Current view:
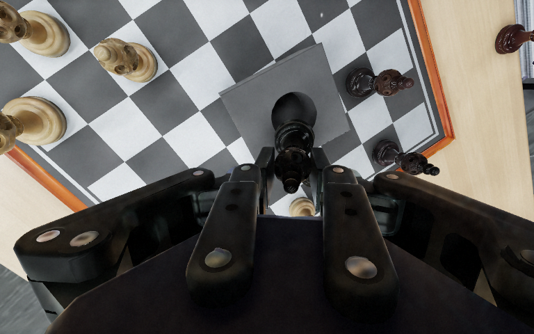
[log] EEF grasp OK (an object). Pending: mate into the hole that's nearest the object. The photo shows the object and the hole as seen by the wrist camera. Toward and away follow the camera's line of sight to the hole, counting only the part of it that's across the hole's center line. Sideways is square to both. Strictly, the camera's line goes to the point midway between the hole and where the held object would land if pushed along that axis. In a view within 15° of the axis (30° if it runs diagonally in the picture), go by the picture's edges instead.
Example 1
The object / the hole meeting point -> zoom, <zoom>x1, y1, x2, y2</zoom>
<zoom>200, 70, 370, 240</zoom>
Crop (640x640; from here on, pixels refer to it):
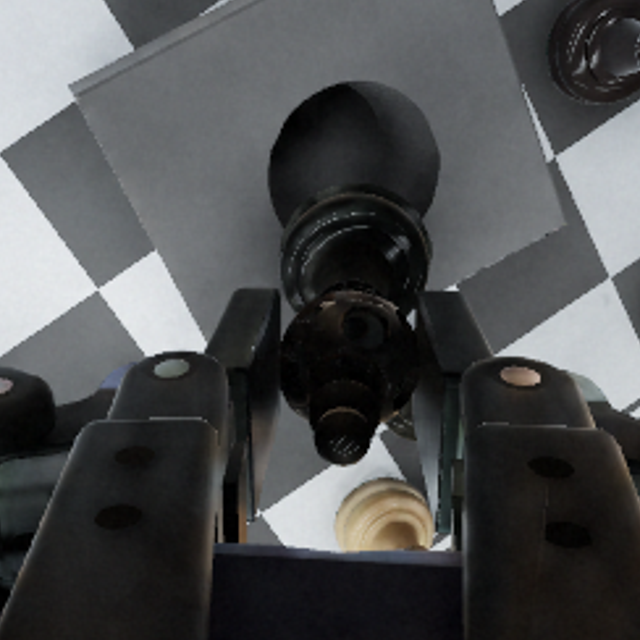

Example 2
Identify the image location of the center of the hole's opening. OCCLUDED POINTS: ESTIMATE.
x=355, y=175

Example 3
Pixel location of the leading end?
x=354, y=255

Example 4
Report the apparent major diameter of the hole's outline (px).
186 px

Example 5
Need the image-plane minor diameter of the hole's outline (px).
167 px

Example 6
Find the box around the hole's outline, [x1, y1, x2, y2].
[268, 81, 440, 263]

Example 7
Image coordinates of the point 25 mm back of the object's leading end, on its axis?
x=353, y=309

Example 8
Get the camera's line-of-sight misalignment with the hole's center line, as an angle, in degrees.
20°

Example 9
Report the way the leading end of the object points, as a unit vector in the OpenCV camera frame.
[0.11, -0.47, 0.88]

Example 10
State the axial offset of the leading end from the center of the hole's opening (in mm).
7.3 mm

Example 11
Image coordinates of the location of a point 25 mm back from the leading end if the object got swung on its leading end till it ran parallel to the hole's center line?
x=402, y=287

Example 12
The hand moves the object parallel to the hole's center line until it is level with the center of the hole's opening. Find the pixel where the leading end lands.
x=343, y=247

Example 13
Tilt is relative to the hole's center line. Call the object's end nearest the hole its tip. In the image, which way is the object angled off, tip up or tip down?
Tip up

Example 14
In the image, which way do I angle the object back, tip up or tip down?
Tip down

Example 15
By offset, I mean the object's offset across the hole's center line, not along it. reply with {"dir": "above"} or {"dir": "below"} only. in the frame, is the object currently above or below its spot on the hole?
{"dir": "below"}

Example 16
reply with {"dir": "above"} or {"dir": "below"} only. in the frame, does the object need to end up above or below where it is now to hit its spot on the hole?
{"dir": "above"}

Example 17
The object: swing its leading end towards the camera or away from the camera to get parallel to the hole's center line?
towards

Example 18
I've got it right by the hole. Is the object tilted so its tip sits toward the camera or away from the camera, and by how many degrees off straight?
Tip away from the camera, 12°
